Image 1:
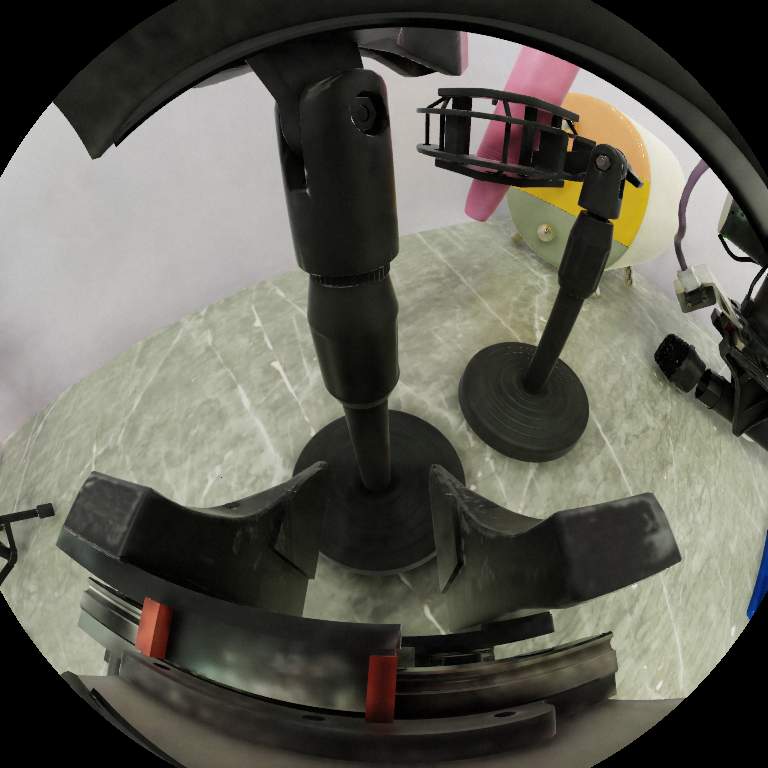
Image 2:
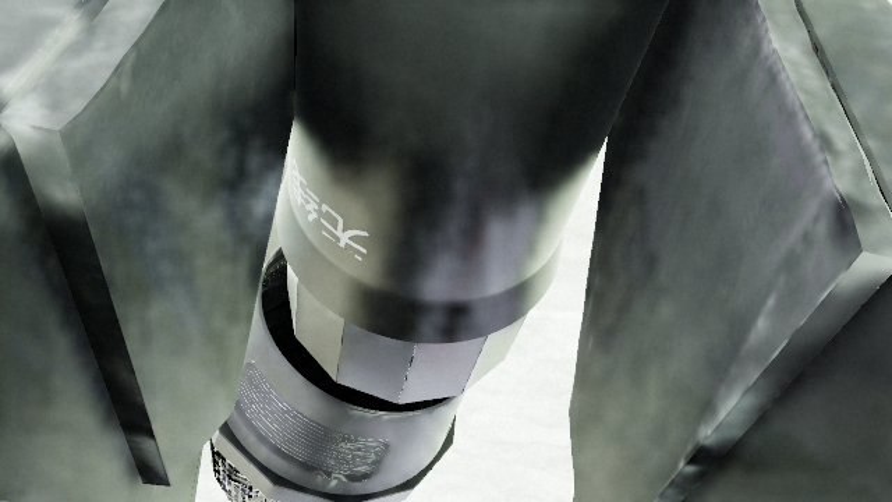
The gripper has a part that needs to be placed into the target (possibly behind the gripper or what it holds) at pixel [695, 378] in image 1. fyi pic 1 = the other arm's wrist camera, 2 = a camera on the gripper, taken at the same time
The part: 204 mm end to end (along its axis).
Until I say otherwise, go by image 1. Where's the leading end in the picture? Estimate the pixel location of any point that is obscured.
(702, 383)
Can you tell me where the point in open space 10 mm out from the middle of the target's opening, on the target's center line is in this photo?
(701, 384)
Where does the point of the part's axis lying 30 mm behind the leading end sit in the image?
(720, 396)
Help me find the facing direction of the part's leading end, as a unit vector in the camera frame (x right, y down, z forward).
[-0.72, -0.45, 0.53]
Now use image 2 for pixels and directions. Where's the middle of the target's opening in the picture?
(376, 310)
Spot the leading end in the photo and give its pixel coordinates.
(405, 297)
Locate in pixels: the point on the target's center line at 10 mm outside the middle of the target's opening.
(395, 276)
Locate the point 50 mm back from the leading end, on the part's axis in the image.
(459, 57)
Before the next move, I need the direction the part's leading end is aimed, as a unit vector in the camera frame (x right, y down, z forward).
[-0.16, 0.58, 0.80]
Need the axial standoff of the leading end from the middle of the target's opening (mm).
10 mm
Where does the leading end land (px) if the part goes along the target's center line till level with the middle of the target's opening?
(385, 331)
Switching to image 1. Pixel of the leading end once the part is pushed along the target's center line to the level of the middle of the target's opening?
(697, 377)
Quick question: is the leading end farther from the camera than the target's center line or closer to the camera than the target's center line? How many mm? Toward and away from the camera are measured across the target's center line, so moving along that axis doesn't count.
Closer, 4 mm
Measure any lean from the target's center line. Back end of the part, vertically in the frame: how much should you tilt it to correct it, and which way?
12°, down
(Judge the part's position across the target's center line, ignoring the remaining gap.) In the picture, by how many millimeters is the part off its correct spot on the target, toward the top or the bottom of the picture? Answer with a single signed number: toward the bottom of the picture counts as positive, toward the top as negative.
-2 mm
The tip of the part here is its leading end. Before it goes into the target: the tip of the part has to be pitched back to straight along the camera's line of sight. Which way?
Away from the lens
